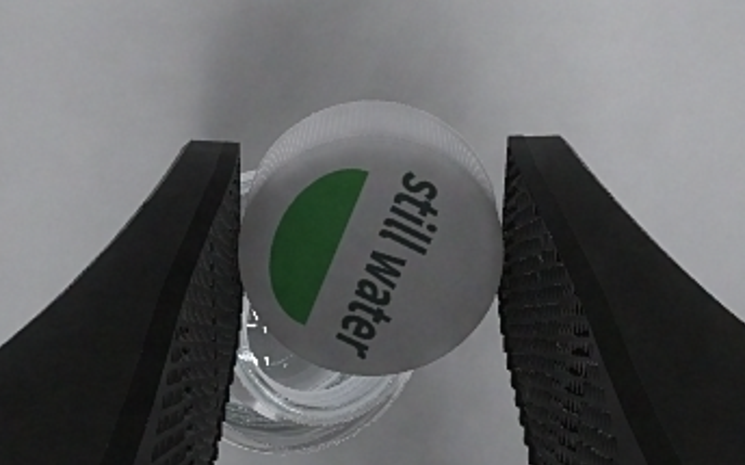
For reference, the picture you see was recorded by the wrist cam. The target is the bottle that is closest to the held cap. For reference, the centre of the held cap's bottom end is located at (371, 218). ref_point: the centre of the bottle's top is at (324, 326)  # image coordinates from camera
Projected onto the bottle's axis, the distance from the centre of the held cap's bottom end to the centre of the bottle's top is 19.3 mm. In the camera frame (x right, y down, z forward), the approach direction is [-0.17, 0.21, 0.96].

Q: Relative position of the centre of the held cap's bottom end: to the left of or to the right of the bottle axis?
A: right
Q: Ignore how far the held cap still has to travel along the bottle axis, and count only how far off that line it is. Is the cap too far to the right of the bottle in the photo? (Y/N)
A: Y
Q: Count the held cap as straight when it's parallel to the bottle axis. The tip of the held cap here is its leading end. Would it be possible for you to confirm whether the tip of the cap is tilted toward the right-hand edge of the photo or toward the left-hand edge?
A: It is tilted toward the right-hand edge.
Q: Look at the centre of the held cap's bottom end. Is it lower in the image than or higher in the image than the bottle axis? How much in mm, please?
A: 14.2 mm higher
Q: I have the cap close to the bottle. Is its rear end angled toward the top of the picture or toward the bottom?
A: Bottom
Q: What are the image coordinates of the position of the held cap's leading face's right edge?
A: (495, 226)
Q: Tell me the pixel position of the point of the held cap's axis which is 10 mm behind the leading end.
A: (371, 254)
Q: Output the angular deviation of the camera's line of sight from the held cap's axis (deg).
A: 24
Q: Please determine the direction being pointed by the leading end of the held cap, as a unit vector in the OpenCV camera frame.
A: [-0.01, -0.25, 0.97]
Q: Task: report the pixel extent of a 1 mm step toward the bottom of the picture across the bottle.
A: 7.3
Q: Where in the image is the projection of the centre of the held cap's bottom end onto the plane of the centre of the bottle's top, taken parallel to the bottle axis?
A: (351, 224)
